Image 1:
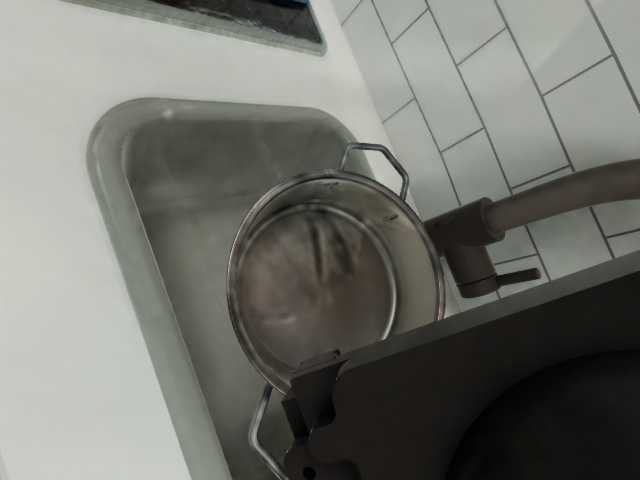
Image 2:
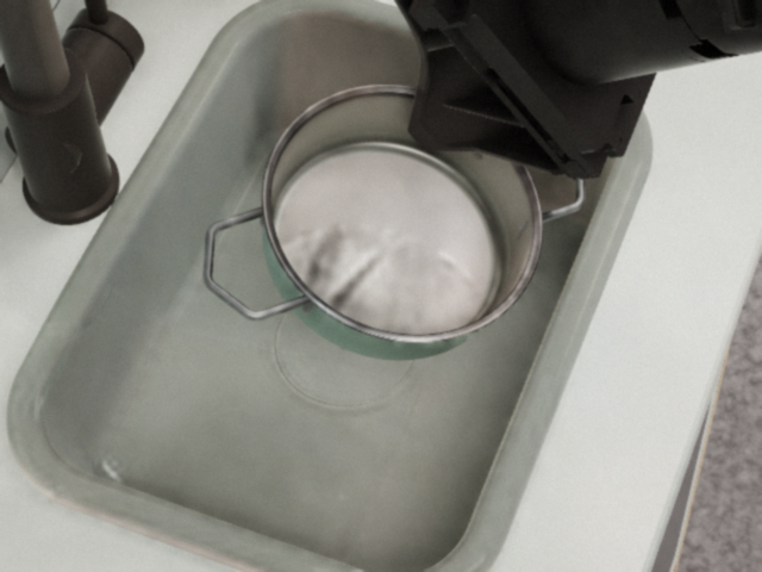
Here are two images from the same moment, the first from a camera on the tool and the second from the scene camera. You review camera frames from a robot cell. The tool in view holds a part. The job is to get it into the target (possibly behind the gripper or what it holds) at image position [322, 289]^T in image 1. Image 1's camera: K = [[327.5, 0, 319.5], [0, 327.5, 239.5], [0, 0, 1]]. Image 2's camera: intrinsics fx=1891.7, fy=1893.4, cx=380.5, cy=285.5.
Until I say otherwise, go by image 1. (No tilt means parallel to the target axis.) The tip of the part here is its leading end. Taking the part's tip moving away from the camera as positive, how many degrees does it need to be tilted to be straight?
-15.8°
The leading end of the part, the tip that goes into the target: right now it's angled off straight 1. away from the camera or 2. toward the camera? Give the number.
1
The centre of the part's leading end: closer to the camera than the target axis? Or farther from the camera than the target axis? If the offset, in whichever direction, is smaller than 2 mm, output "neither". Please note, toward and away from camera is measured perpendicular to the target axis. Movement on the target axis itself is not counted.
Closer
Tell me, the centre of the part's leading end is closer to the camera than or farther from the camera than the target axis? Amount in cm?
Closer, 1.92 cm
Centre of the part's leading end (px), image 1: (321, 288)
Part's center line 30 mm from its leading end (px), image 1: (350, 280)
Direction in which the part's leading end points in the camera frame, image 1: [-0.38, 0.23, 0.89]
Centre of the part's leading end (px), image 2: (385, 248)
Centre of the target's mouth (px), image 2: (342, 261)
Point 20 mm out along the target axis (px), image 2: (339, 231)
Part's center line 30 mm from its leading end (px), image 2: (404, 209)
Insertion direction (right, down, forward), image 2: [0.03, 0.54, 0.84]
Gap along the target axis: 2.28 cm
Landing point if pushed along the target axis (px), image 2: (387, 283)
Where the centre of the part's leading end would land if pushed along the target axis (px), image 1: (296, 296)
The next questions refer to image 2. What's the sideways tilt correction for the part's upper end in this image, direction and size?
Left, 14.0°
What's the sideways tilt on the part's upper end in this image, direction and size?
Right, 14.0°
